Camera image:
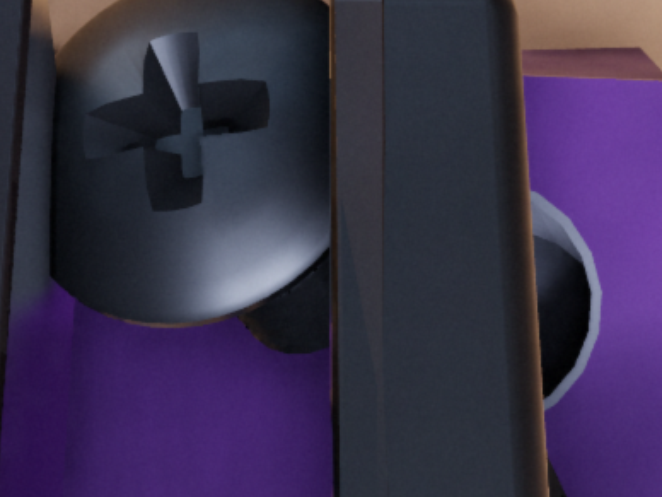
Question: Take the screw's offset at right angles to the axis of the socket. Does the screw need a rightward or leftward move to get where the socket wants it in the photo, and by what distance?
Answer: Rightward, 6.4 mm
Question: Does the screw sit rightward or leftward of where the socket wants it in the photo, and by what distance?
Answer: Leftward, 6.4 mm
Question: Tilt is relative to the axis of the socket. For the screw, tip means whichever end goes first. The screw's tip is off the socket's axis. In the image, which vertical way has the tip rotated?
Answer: Down
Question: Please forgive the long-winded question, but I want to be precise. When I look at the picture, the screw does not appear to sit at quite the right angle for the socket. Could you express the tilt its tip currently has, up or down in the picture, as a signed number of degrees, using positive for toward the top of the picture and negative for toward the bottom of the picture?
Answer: -13°
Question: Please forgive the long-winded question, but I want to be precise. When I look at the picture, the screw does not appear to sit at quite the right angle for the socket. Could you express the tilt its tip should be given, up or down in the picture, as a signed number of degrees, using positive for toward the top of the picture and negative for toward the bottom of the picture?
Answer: +13°
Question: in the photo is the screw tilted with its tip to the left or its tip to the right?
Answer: right
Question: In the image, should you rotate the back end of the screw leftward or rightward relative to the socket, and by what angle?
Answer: Rightward, 6°
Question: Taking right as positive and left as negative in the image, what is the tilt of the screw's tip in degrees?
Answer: 6°
